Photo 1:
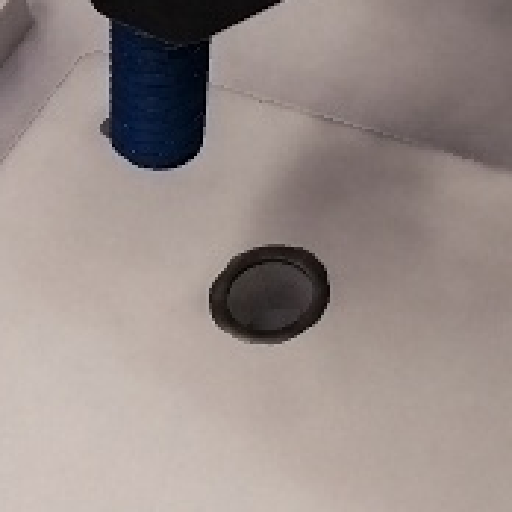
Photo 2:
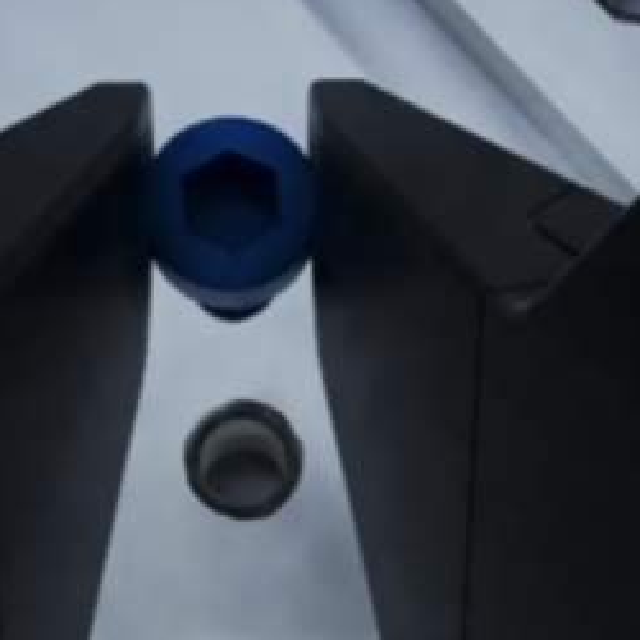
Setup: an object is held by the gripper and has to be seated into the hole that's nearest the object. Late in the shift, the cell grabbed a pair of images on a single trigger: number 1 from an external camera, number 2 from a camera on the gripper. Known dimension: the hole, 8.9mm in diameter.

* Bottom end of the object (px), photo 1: (156,140)
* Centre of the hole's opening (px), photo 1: (269,293)
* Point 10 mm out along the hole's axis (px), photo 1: (254,238)
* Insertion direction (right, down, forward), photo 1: [0.31, 0.56, 0.76]
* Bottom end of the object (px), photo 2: (232,275)
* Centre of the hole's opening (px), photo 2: (243,458)
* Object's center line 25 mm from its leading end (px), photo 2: (230,210)
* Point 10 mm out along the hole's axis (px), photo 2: (241,424)
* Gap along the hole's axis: 30 mm
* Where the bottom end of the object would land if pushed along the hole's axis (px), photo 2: (238,400)
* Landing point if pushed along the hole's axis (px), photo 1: (216,323)
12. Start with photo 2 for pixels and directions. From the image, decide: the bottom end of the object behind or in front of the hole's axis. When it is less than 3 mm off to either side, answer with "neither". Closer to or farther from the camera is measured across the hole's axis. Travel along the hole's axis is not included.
Behind
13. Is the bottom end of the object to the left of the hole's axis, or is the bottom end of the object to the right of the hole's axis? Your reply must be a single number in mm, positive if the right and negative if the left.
0
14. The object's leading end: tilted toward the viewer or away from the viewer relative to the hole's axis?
Away
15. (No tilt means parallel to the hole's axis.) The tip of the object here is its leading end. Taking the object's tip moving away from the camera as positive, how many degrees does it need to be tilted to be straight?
-15°
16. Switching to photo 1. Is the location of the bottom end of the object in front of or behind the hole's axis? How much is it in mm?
In front, 2 mm
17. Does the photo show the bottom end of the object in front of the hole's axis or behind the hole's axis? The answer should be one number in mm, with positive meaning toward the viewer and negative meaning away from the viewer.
2
